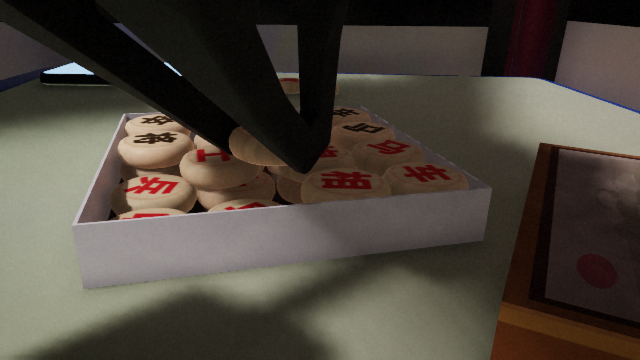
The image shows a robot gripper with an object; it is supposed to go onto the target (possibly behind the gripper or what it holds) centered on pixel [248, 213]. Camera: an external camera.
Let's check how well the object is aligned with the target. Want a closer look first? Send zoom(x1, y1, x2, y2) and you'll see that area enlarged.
zoom(180, 60, 400, 280)
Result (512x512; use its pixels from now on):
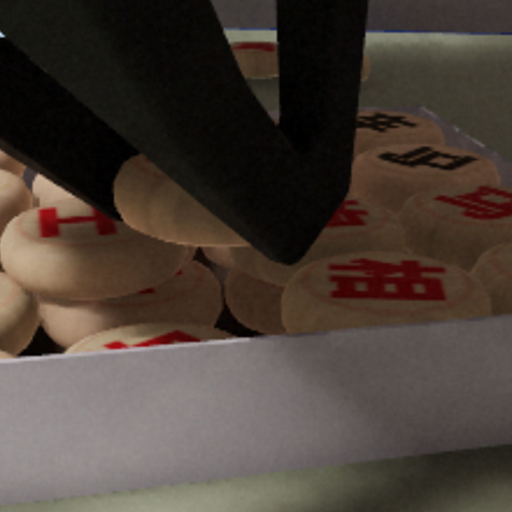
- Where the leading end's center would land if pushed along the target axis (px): [220, 315]
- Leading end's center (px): [219, 221]
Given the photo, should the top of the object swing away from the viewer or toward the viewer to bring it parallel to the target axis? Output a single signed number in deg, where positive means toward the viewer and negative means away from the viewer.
1.2
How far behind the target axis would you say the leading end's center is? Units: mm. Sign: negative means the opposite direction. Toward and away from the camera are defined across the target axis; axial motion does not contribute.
12
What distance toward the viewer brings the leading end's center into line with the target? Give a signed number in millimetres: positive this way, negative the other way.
12
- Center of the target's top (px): [158, 356]
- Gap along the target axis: 13 mm
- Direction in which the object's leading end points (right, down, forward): [-0.04, 0.94, 0.34]
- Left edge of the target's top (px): [54, 359]
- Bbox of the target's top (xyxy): [56, 316, 259, 403]
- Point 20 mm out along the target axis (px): [153, 201]
